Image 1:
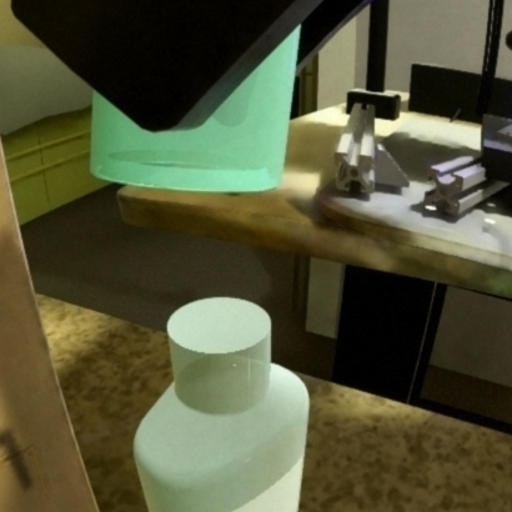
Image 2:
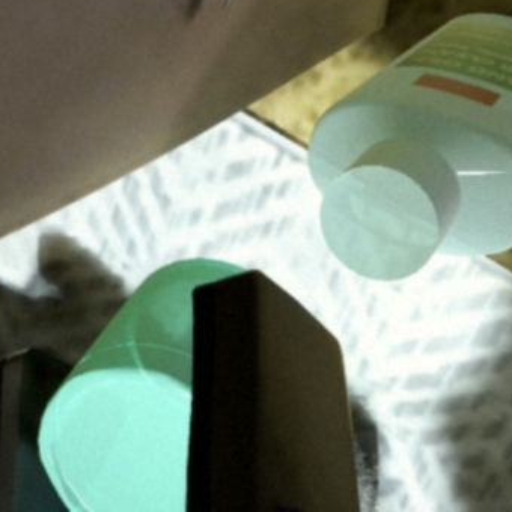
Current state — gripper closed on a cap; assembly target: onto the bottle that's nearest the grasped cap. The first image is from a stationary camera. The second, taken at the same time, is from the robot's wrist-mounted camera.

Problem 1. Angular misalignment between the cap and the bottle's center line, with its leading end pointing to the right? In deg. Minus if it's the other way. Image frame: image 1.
-7.3
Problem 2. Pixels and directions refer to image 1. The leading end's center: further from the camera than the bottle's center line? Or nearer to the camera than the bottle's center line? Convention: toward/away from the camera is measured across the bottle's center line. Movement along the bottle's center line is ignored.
nearer
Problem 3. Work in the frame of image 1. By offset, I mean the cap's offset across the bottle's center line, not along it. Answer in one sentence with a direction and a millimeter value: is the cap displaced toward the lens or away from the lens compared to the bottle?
It is displaced 13 mm toward the lens.
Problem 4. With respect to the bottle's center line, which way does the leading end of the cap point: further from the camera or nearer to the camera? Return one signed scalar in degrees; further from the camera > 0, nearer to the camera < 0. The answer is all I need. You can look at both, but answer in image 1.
-6.7
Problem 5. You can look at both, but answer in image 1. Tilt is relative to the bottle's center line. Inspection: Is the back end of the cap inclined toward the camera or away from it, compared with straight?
The back end is inclined 6.7° away from the camera.
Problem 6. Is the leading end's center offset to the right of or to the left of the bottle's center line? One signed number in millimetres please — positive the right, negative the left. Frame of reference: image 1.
-4
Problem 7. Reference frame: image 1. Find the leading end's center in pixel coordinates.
(185, 175)
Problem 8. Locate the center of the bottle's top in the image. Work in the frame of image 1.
(219, 322)
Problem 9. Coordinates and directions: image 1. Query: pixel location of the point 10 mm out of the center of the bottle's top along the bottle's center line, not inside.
(216, 269)
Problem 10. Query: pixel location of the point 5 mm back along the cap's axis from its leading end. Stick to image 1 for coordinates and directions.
(189, 134)
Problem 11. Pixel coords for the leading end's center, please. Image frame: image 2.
(212, 339)
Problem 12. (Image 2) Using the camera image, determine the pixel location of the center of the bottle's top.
(377, 224)
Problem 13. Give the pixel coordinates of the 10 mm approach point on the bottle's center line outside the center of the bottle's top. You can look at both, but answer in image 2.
(355, 251)
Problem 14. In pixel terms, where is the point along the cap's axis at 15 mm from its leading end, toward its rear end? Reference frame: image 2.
(173, 407)
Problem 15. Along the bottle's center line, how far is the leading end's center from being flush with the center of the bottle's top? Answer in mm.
29 mm
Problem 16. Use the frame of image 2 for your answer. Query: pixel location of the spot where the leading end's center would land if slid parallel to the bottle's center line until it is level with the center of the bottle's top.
(298, 250)
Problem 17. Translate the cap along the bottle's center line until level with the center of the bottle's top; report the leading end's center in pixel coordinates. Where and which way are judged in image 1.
(199, 371)
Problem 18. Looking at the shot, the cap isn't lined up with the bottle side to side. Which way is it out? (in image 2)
Left
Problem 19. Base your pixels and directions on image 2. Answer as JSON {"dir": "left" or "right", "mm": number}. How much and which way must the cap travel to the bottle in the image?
{"dir": "right", "mm": 12}
